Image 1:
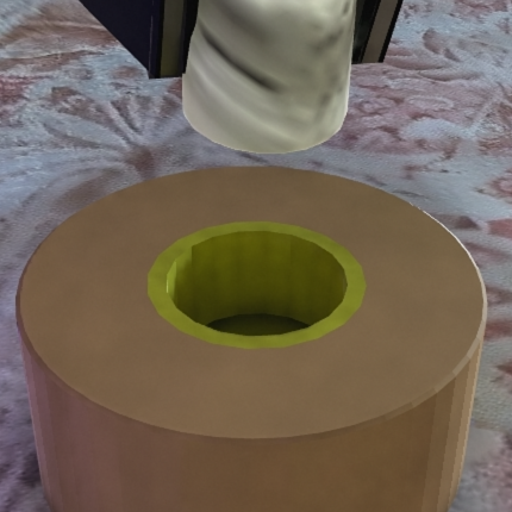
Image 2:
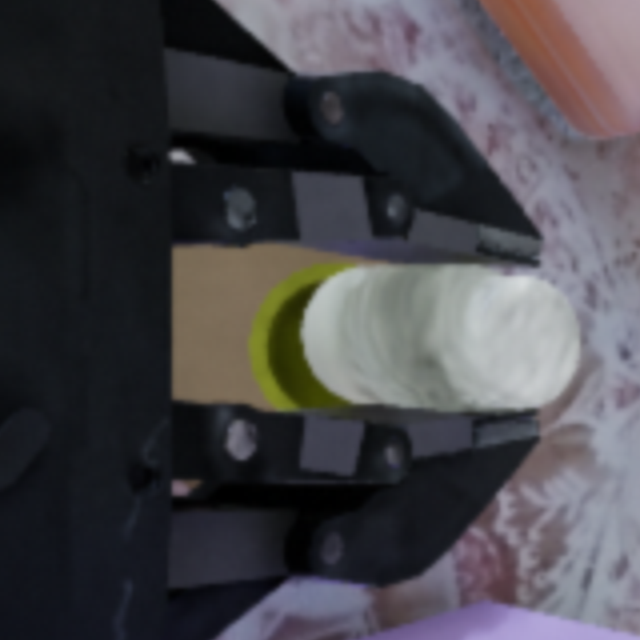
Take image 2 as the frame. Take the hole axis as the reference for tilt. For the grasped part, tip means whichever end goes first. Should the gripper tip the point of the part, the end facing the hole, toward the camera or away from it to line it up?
Away from it
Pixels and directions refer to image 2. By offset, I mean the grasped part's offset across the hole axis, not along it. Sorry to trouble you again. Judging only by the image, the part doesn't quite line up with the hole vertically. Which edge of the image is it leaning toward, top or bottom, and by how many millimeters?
Top, 3.0 mm
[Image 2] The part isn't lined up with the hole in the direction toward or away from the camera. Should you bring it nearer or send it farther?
Farther
